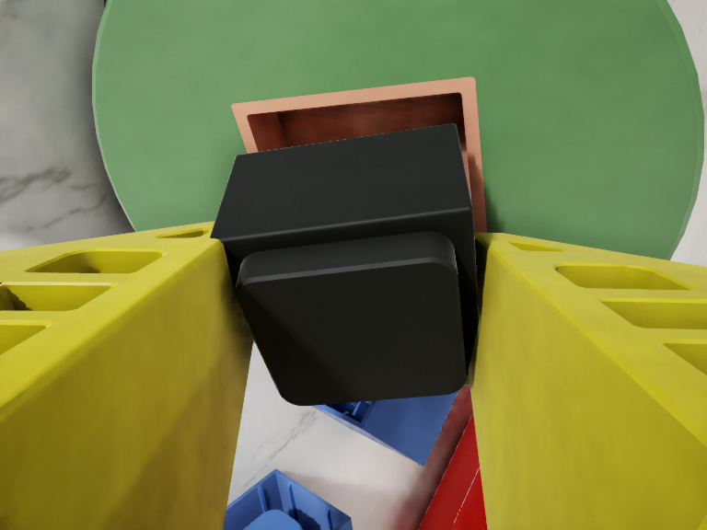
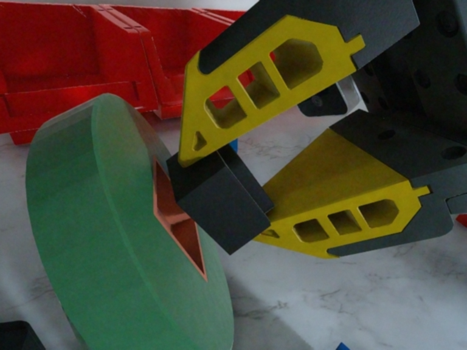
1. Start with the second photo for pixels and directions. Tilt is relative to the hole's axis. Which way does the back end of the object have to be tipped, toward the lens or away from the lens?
Away from the lens
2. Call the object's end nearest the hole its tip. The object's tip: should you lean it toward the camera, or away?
toward
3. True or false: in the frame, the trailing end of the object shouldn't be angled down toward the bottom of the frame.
False
